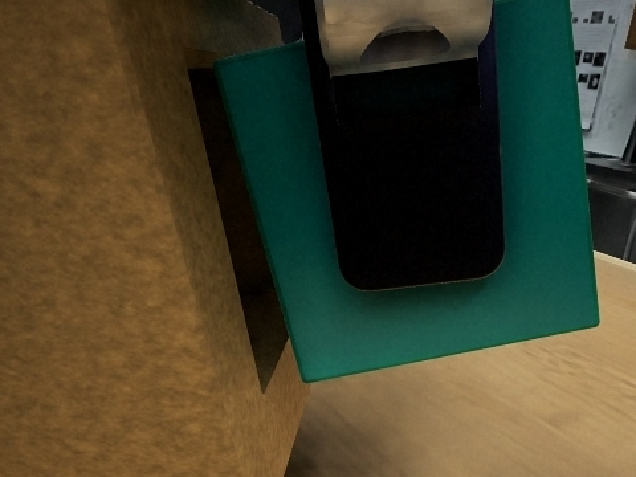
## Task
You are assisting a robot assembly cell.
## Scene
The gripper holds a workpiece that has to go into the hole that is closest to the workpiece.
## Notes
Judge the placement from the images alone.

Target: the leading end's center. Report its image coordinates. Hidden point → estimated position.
(290,216)
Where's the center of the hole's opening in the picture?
(267,206)
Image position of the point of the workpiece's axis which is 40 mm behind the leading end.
(517,170)
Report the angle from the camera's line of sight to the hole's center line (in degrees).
75°
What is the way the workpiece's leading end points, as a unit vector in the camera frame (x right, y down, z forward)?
[-0.98, 0.19, 0.04]
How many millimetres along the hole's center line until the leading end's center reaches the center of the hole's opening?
3.5 mm
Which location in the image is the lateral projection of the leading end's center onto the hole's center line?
(287,205)
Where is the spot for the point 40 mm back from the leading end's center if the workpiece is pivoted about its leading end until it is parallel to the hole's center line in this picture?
(519,195)
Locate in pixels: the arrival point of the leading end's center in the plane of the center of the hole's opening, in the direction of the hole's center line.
(270,218)
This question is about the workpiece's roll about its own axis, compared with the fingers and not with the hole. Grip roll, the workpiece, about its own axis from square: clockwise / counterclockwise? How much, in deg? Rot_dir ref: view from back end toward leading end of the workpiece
clockwise, 2°
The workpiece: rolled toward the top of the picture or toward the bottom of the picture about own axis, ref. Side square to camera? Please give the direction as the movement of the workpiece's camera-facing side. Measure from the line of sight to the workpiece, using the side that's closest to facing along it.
down
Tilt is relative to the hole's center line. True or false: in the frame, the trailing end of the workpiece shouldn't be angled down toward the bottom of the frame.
False
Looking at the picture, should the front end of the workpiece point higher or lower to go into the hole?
higher
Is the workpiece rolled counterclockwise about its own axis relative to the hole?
no
